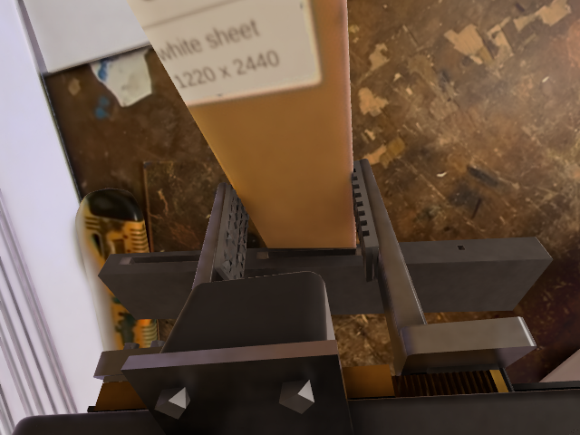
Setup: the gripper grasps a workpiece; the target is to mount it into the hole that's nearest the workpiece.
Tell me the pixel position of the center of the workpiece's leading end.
[311, 246]
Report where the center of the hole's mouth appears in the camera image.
[311, 253]
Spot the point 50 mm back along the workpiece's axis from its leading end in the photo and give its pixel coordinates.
[293, 187]
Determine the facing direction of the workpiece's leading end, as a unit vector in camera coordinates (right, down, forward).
[0.20, 0.55, 0.81]
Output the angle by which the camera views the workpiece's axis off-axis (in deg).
29.1 deg
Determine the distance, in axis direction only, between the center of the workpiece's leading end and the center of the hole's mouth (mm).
6 mm
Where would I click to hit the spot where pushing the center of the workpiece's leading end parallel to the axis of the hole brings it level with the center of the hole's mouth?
[311, 253]
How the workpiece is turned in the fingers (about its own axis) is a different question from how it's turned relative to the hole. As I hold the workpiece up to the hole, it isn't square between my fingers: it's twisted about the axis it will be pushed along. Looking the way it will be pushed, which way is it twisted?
Clockwise
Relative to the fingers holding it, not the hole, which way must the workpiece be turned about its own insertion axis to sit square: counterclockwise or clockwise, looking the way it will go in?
Counterclockwise
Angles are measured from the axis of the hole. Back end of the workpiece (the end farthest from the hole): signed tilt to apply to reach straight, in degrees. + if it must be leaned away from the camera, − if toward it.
12.8°
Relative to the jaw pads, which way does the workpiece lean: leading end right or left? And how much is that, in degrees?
left, 0.4 deg
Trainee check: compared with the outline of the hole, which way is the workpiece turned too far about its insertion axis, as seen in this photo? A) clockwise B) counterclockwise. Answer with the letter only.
A
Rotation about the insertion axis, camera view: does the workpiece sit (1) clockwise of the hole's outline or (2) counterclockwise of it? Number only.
1
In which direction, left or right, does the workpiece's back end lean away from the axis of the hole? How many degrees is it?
left, 6.7 deg
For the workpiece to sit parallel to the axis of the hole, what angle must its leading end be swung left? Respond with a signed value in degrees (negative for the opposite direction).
+6.7
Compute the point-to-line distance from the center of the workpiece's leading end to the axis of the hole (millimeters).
0 mm
